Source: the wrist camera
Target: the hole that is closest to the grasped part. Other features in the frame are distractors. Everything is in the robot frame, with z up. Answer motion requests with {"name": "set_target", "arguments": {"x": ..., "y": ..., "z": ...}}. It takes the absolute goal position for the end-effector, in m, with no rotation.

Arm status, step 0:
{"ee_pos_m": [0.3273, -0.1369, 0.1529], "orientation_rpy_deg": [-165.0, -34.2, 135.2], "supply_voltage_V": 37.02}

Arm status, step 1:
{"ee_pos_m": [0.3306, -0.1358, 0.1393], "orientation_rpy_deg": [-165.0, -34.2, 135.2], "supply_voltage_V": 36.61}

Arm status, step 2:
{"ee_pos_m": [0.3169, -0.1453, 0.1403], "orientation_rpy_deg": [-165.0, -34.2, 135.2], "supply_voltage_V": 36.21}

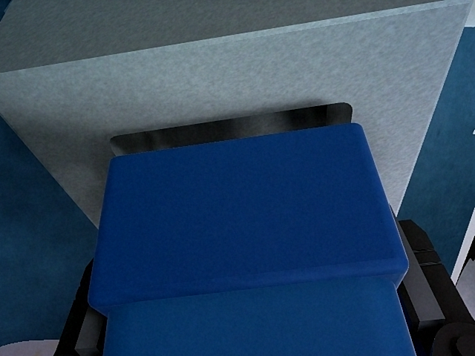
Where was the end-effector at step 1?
[0.3306, -0.1358, 0.1393]
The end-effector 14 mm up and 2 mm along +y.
{"name": "set_target", "arguments": {"x": 0.3169, "y": -0.1433, "z": 0.1543}}
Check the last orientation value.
[-165.0, -34.2, 135.2]
